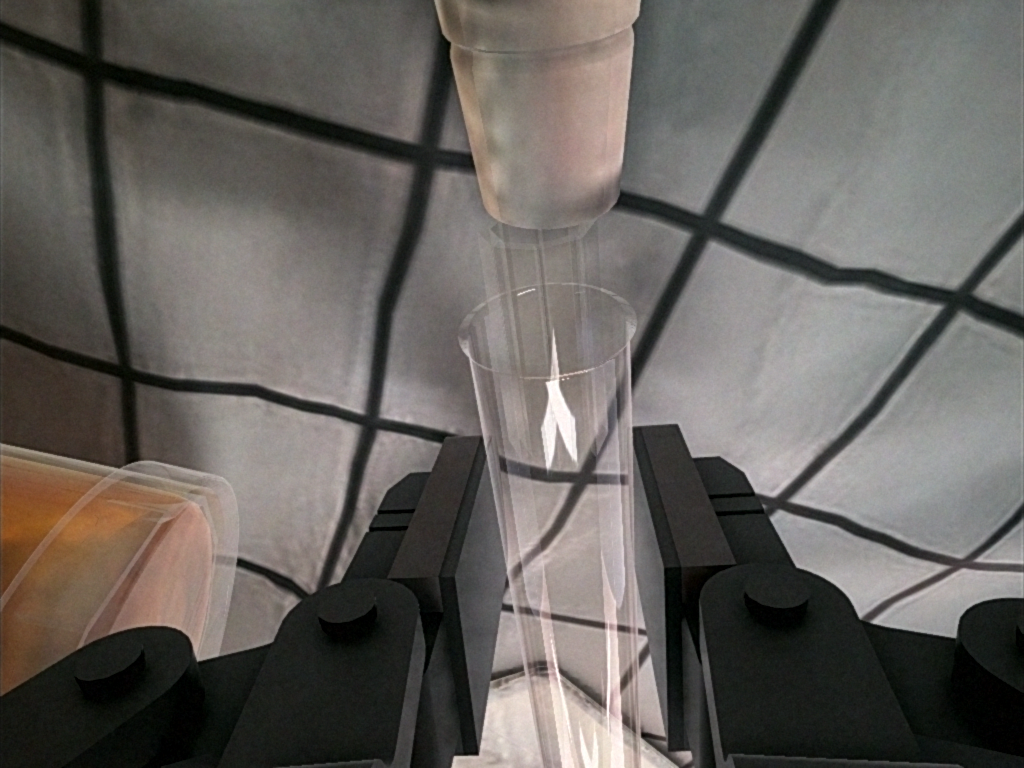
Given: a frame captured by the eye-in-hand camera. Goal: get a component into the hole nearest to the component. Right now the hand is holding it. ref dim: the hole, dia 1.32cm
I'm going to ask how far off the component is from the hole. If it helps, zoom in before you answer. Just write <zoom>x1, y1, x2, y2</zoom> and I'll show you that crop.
<zoom>360, 90, 780, 510</zoom>
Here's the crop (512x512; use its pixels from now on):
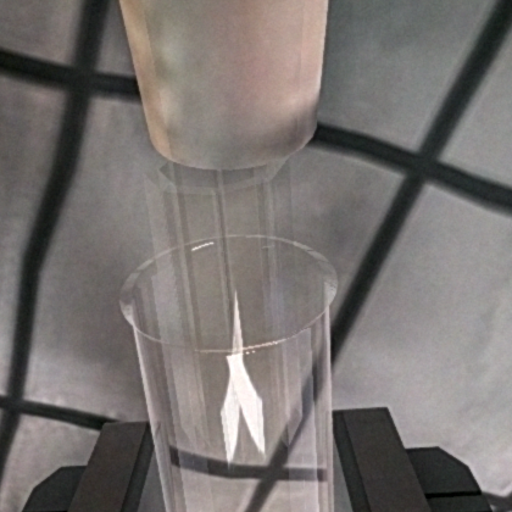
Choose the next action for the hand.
Tilt the component's tail end 5 deg further from the camera, pivoting on its leading end. Move the component 1.8 mm to the right and 3.1 mm further from the camera. Then guide it straight in.
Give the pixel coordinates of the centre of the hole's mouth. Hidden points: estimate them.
(232, 132)
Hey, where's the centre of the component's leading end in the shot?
(215, 164)
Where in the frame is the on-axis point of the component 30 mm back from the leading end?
(242, 426)
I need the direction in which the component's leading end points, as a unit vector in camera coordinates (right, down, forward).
[-0.11, -0.81, -0.57]
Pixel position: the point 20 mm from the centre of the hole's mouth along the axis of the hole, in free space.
(244, 309)
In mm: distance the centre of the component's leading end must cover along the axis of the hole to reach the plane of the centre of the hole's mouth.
1.4 mm
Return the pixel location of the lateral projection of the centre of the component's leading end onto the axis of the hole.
(233, 146)
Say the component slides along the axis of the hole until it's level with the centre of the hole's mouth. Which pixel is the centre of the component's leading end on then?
(214, 149)
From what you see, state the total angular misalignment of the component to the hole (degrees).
5 deg
